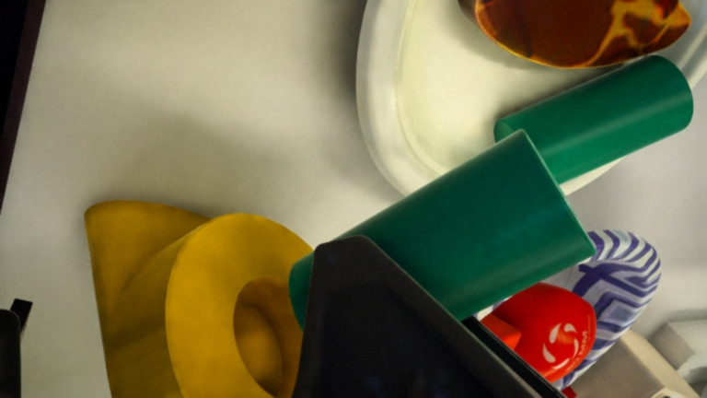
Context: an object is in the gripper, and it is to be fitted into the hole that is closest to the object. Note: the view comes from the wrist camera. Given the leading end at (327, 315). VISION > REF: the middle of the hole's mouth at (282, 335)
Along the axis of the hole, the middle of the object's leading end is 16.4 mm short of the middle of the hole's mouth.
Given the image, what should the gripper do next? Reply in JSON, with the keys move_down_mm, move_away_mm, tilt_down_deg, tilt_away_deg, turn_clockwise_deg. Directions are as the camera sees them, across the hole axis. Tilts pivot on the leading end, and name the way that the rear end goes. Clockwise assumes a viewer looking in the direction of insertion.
{"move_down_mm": 0.2, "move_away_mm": 1.6, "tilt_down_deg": 4, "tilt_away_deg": -10, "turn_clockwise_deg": 0}
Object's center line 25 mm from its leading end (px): (416, 266)
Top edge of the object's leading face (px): (299, 259)
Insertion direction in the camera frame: [-0.77, 0.42, 0.48]
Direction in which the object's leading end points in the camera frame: [-0.81, 0.49, 0.32]
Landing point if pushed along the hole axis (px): (278, 336)
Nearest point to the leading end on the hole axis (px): (331, 314)
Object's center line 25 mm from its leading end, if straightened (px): (413, 277)
